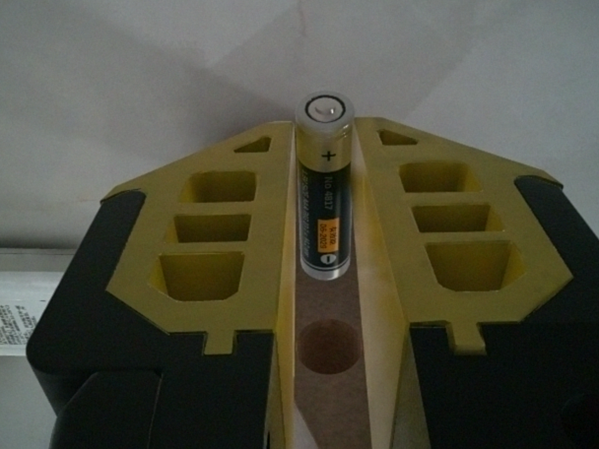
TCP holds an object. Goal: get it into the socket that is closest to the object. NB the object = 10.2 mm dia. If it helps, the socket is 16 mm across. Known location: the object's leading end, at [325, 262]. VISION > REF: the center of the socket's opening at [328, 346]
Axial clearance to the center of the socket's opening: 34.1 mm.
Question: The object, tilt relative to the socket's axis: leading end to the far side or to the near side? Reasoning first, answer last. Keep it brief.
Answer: If it were straight, the object would be seen about 41° from end-on
It's seen about 36° from end-on
Its back end leans 41 - 36 = 5° to the near side, so its leading end points to the far side
Final answer: far side
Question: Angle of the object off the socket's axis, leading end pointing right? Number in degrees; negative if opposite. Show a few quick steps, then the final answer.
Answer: Leading end at [325, 262]
30 mm back along its center line: [325, 163]
If it were straight, that would be at [320, 154]
The difference has a component of 4.8 px right
At about 5.48 px/mm, that's 4.8 / 5.48 = 0.9 mm
Its back end leans asin(0.9 / 30) = 2° that way, so its leading end points left
Final answer: -2
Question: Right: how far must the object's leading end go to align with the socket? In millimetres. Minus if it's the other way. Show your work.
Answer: Leading end at [325, 262], socket at [328, 346]
Gap along the axis ≈ 34.1 mm
Pushed straight in, it lands at [329, 357]
Its miss has a component of 0.6 px right
Scale that way ≈ 4.21 px/mm
Offset = 0.6 / 4.21 = 0.1 mm
Final answer: -0.1
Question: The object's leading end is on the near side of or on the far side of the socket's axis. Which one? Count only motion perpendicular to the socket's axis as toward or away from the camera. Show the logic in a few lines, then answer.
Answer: Leading end at [325, 262], socket at [328, 346]
Gap along the axis ≈ 34.1 mm
Pushed straight in, it lands at [329, 357]
Its miss has a component of 11.2 px to the near side
Scale that way ≈ 3.53 px/mm
Offset = 11.2 / 3.53 = 3.2 mm
Final answer: near side
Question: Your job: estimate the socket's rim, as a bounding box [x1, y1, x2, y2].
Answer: [295, 319, 362, 374]
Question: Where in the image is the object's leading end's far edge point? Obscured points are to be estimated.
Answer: [324, 242]
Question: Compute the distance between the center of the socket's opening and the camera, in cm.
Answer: 19.9 cm
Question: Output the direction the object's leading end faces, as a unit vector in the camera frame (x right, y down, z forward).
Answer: [0.05, 0.68, 0.73]
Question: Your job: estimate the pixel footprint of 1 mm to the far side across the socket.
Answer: 3.5
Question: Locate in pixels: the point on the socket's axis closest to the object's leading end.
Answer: [324, 250]
